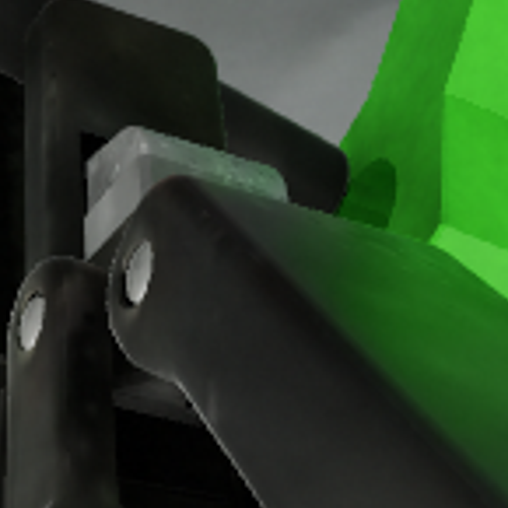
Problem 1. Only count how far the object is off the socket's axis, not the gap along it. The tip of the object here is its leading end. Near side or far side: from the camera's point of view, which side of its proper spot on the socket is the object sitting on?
Far side
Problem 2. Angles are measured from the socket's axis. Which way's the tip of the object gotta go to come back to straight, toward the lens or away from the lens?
Away
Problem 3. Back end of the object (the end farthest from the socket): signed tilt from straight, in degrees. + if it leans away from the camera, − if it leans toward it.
2°
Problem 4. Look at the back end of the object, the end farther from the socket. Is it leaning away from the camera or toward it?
Away
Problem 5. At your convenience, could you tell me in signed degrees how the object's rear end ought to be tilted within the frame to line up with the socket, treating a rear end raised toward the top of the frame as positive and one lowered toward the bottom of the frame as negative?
-7°
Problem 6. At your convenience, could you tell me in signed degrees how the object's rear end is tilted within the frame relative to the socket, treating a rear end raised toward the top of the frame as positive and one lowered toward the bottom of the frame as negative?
+7°
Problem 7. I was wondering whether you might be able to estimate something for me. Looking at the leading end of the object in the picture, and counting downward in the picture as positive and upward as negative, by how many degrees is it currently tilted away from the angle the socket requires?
+7°
